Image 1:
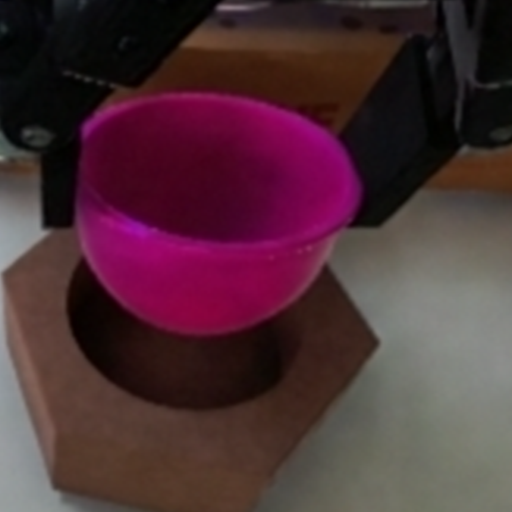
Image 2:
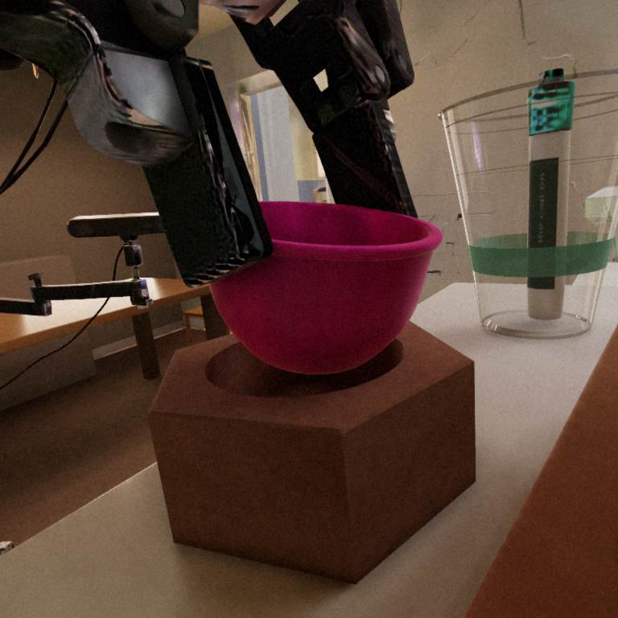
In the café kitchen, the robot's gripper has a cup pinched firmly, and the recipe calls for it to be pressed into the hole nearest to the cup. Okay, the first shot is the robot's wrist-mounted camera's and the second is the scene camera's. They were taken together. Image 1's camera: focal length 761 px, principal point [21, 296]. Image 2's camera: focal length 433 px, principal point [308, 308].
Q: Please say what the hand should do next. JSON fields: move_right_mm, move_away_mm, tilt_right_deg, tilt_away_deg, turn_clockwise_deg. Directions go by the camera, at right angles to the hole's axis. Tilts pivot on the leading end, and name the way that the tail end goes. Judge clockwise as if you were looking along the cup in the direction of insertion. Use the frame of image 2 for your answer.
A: {"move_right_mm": -1.9, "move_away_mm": 2.8, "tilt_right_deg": -9, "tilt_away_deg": 8, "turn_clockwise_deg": 0}
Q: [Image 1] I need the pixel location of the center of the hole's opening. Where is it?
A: [183, 305]
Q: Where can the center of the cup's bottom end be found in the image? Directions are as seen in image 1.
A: [188, 285]
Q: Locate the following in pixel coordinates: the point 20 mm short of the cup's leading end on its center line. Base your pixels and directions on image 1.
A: [201, 217]
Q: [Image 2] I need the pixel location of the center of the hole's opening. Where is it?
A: [304, 353]
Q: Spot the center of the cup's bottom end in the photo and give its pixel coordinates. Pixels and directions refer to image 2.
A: [310, 344]
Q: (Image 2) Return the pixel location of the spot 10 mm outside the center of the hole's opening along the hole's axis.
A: [300, 320]
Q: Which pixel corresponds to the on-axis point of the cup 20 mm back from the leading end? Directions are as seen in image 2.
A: [315, 275]
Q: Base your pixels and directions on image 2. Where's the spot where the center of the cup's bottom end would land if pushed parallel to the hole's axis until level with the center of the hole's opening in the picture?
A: [311, 356]
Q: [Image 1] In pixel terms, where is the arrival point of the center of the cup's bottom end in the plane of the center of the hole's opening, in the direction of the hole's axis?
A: [186, 294]
